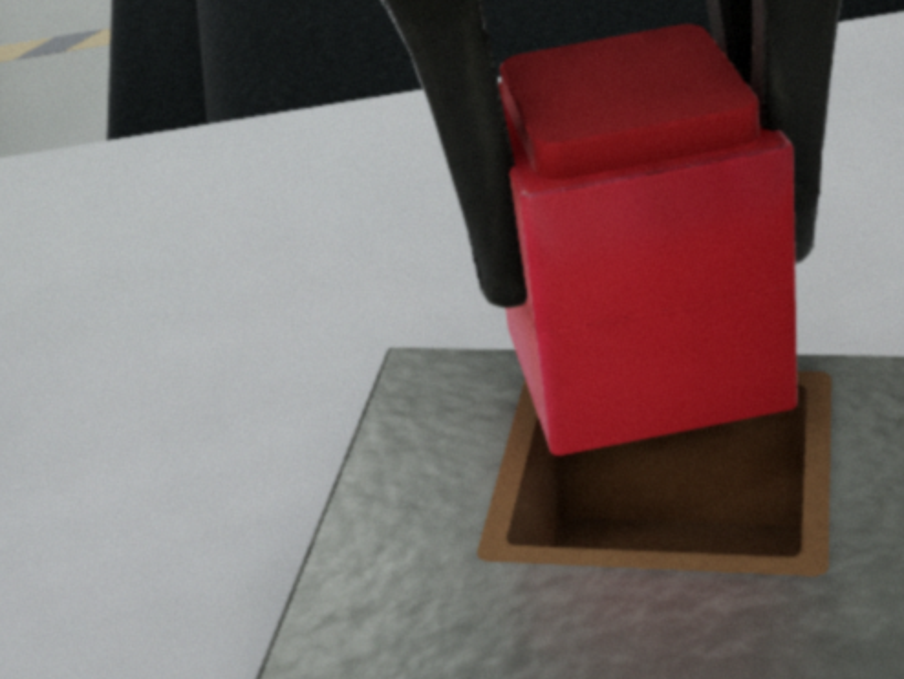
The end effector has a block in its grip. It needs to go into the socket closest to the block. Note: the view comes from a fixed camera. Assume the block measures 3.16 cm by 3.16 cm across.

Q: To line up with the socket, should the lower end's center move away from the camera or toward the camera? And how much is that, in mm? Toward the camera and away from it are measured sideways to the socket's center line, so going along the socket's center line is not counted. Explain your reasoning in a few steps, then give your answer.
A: Lower end at (645, 364), socket at (663, 460)
Gap along the axis ≈ 6.0 mm
Pushed straight in, it lands at (647, 401)
Its miss has a component of 59.9 px away from the camera
Scale that way ≈ 4.57 px/mm
Offset = 59.9 / 4.57 = 13.1 mm
Answer: 13.1 mm toward
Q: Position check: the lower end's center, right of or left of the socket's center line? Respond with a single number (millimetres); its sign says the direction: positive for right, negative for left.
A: -1.7
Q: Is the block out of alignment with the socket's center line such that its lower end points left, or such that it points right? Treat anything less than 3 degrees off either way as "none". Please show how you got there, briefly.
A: Lower end at (645, 364)
30 mm back along its center line: (629, 161)
If it were straight, that would be at (634, 160)
The difference has a component of 5.0 px left
At about 8.29 px/mm, that's 5.0 / 8.29 = 0.6 mm
Its top leans asin(0.6 / 30) = 1° that way, so its lower end points right
Answer: none
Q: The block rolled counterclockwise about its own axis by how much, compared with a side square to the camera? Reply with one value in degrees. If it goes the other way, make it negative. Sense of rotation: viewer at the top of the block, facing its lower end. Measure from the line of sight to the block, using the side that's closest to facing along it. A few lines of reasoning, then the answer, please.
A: Across its lower end, its midline runs from (528, 387) to (761, 341)
Square to the camera, that would run from (526, 373) to (766, 355)
So it's rolled about 12° counterclockwise
Answer: 12
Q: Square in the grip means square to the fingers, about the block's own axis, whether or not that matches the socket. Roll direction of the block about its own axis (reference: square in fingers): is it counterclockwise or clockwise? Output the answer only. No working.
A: counterclockwise
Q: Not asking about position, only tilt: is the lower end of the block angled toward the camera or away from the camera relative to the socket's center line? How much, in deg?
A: 0 degrees
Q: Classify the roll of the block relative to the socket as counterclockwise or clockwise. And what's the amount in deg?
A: 20 degrees counterclockwise
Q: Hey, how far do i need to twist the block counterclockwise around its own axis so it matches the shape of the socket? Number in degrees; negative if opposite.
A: -20
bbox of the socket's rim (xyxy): [504, 379, 807, 557]
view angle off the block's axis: 56 degrees
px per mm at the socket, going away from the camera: 4.8
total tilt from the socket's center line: 1 degree
